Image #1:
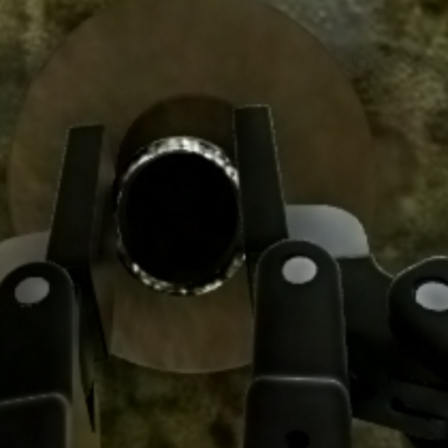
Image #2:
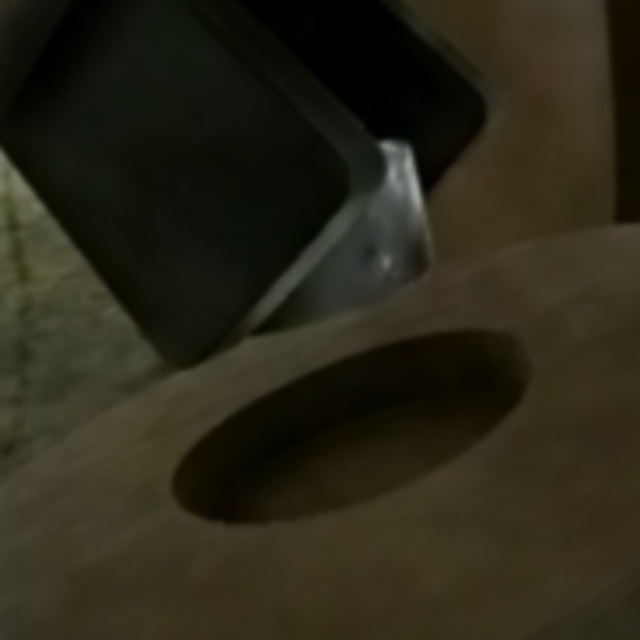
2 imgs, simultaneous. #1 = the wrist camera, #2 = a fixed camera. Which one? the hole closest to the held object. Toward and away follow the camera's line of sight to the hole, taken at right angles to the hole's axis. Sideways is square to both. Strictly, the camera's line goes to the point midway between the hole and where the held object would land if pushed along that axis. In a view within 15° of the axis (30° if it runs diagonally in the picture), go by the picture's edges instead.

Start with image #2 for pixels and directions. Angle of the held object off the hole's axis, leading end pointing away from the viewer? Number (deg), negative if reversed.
-4
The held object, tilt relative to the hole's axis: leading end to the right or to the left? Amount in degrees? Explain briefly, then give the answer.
Leading end at x=283, y=299
10 mm back along its center line: x=260, y=192
If it were straight, that would be at x=245, y=197
The difference has a component of 16.5 px to the right
At about 11.11 px/mm, that's 16.5 / 11.11 = 1.5 mm
Its back end leans asin(1.5 / 10) = 9° that way, so its leading end points to the left
Answer: 9 degrees left
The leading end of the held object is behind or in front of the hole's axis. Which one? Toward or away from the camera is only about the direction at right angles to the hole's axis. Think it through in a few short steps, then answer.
Leading end at x=283, y=299, hole at x=350, y=418
Gap along the axis ≈ 10.9 mm
Pushed straight in, it lands at x=320, y=405
Its miss has a component of 22.2 px away from the viewer
Scale that way ≈ 3.87 px/mm
Offset = 22.2 / 3.87 = 5.7 mm
Answer: Behind
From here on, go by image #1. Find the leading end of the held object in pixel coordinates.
x=182, y=208
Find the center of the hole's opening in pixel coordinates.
x=192, y=172
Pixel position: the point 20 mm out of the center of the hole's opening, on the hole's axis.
x=202, y=189
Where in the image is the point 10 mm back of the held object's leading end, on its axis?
x=179, y=215
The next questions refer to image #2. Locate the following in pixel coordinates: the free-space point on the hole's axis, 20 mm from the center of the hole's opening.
x=275, y=206
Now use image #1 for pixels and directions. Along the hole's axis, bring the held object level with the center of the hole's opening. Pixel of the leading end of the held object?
x=178, y=198
